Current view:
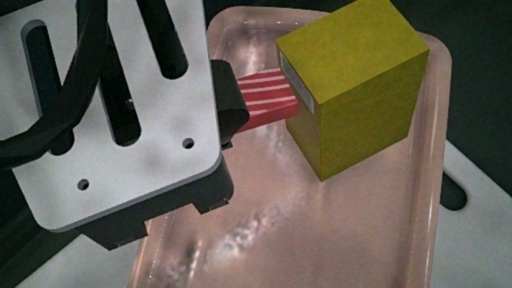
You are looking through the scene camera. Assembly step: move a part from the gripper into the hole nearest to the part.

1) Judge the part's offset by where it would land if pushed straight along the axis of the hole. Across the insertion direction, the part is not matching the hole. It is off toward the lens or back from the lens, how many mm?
Toward the lens, 4.4 mm.

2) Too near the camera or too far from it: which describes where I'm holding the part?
Too near the camera.

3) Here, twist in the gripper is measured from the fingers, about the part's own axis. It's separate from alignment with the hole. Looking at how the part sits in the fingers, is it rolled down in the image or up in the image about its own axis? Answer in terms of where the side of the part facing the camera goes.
Up

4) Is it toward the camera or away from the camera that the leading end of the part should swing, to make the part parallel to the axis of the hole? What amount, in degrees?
0 degrees

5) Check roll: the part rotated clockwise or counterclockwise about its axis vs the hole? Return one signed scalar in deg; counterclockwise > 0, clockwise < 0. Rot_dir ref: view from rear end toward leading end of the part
+9

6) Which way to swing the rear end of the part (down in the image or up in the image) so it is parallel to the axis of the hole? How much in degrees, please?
Down, 8 degrees

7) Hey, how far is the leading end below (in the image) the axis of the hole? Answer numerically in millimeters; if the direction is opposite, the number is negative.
+1.5

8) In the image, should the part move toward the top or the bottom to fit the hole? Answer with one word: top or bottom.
top
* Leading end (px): (289, 90)
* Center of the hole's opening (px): (296, 82)
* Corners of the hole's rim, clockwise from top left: (281, 54), (311, 96), (311, 110), (283, 69)
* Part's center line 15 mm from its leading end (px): (257, 100)
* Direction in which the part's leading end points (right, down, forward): [0.94, -0.32, 0.13]
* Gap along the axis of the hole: 5.6 mm
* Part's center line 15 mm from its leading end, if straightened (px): (259, 104)
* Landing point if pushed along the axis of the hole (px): (300, 84)
